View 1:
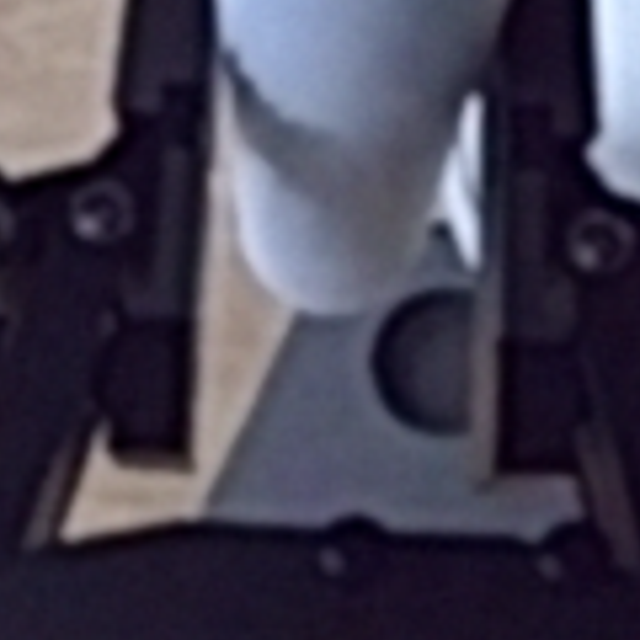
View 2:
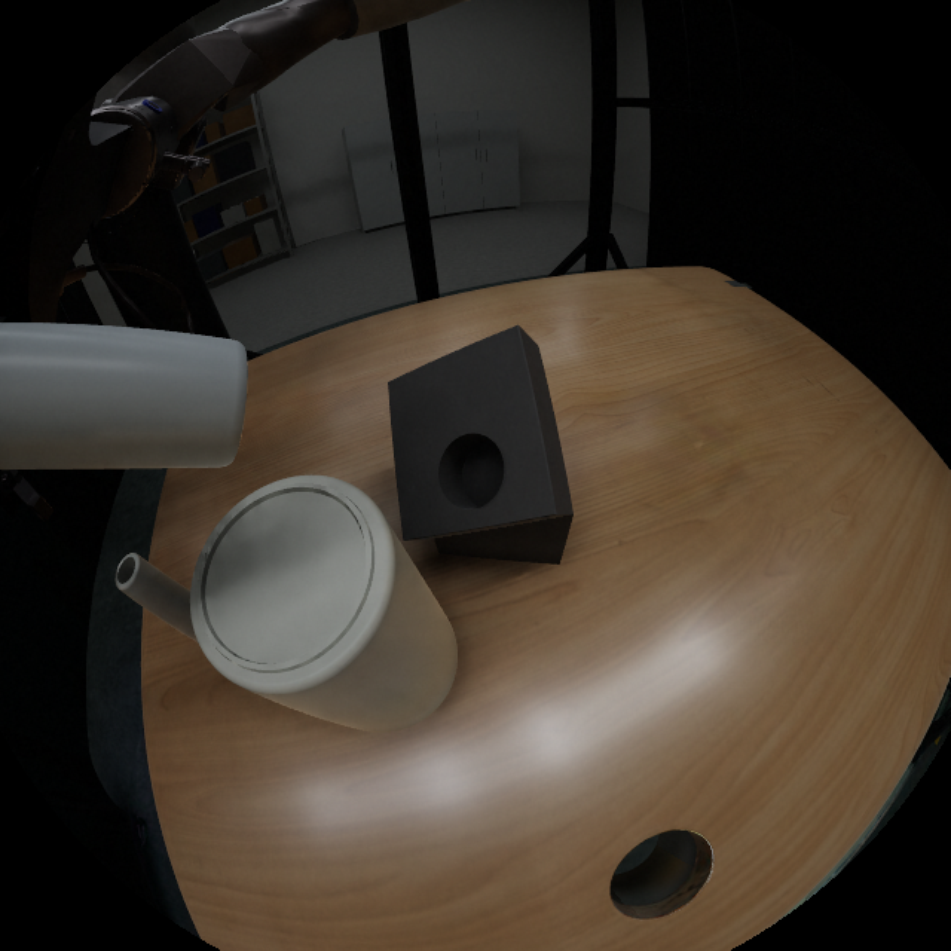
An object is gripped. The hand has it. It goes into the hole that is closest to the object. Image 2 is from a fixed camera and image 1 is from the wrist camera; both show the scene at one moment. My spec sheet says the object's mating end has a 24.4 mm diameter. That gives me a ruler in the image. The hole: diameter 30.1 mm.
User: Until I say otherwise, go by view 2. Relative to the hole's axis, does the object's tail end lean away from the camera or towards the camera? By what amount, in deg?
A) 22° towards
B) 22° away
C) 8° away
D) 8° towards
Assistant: C

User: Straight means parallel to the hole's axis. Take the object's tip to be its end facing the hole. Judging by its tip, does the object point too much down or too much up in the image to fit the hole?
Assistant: up

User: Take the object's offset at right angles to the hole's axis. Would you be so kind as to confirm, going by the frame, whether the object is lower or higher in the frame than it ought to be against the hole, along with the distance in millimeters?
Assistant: Higher, 4 mm

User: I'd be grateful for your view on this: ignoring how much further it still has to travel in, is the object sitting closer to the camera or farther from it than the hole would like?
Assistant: closer
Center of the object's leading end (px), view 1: (332, 229)
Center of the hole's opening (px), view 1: (445, 360)
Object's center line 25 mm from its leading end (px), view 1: (338, 177)
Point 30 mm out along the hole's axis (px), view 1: (429, 330)
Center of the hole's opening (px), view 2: (469, 471)
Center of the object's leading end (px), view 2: (233, 403)
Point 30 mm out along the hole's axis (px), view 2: (422, 461)
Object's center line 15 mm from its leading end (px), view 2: (160, 399)
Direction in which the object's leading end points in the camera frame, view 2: [0.64, -0.02, 0.77]
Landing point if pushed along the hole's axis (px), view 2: (481, 462)
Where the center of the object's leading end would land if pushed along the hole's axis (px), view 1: (413, 358)
